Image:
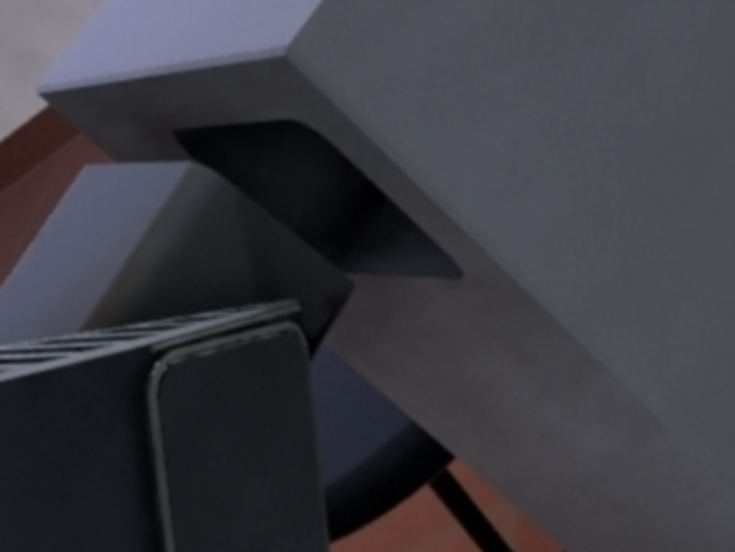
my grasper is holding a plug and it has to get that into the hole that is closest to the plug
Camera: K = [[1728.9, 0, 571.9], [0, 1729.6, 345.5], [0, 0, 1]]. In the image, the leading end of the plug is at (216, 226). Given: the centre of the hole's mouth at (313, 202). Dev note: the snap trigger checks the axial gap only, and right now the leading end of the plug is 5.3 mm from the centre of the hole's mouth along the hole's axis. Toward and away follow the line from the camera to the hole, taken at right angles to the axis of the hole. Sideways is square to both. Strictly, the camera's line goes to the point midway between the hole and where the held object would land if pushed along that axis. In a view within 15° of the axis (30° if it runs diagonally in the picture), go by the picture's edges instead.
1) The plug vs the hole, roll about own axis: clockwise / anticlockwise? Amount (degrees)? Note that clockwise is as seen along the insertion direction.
2° clockwise

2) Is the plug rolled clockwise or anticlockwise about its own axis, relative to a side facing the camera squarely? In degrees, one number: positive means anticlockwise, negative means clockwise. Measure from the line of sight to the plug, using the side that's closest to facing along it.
-23

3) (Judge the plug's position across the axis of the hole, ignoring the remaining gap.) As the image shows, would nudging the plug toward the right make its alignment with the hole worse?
No

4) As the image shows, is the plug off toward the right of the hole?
No

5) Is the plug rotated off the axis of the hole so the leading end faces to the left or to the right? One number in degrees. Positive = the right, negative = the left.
-4

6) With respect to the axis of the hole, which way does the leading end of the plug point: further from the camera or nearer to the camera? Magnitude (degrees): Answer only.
1° nearer

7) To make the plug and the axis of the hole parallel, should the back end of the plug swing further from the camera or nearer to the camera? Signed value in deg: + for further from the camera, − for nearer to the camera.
-1

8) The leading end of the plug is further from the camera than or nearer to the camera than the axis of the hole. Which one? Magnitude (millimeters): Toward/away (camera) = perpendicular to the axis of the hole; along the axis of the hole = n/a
5 mm further

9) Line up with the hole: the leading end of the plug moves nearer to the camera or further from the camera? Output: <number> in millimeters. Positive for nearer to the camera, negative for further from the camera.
5

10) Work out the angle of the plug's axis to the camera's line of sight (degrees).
75

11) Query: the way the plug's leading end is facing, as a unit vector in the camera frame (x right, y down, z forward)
[0.46, -0.84, 0.29]

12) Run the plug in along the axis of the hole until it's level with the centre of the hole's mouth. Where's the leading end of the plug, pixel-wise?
(252, 178)
